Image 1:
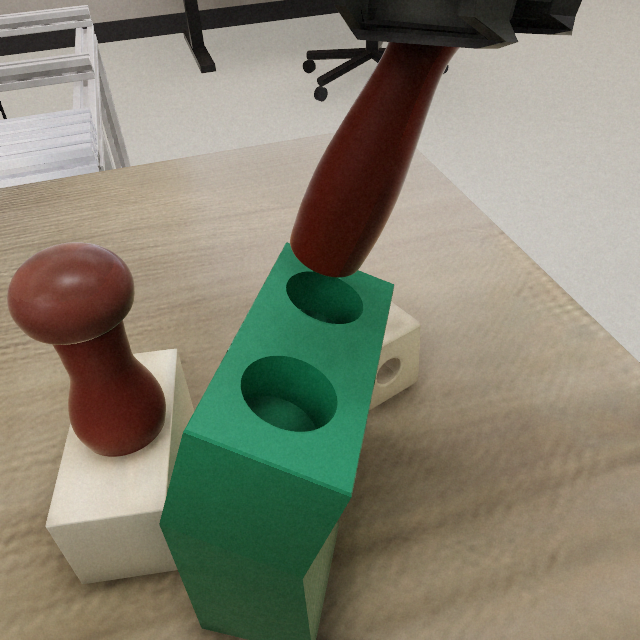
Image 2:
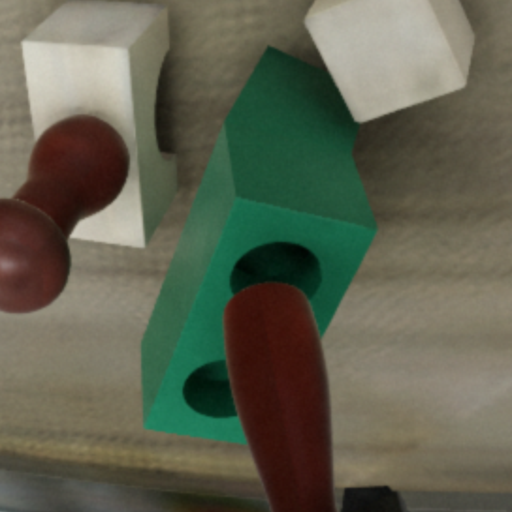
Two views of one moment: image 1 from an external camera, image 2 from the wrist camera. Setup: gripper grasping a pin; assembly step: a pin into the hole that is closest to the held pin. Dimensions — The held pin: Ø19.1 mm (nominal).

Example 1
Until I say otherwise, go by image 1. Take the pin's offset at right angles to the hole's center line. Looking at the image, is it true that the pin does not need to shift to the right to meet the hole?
No
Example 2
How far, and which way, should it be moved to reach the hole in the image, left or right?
4 mm right
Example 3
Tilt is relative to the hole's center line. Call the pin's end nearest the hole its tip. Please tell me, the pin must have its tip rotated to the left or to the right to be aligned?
To the right.
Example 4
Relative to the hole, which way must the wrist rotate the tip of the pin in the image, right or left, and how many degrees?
Right, 4 degrees
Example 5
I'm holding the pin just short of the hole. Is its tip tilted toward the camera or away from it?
Away from the camera.
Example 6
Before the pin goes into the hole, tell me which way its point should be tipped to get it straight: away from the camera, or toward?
Toward
